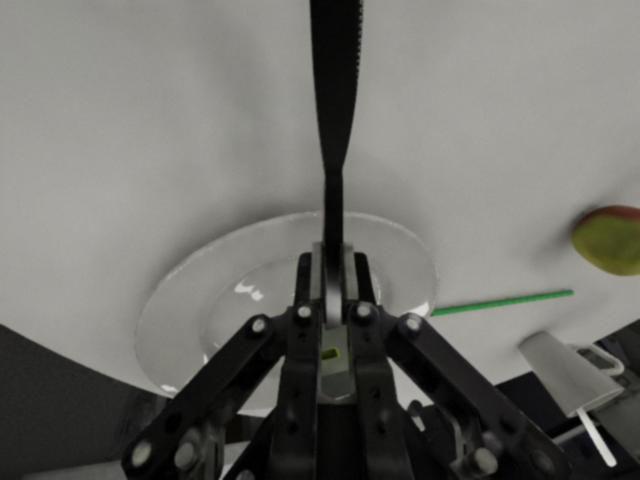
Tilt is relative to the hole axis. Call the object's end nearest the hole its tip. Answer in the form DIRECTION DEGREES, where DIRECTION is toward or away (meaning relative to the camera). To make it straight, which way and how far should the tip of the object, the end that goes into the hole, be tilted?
toward 2
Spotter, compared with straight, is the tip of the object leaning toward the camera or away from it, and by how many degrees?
Away from the camera, 2°
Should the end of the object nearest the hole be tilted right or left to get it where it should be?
left
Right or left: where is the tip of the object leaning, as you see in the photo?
right
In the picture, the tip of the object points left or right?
right
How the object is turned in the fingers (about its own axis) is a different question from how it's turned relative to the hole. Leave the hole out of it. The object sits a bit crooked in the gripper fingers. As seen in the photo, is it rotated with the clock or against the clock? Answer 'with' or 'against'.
against
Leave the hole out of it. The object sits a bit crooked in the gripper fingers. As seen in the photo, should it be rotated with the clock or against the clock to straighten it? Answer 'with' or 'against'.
with
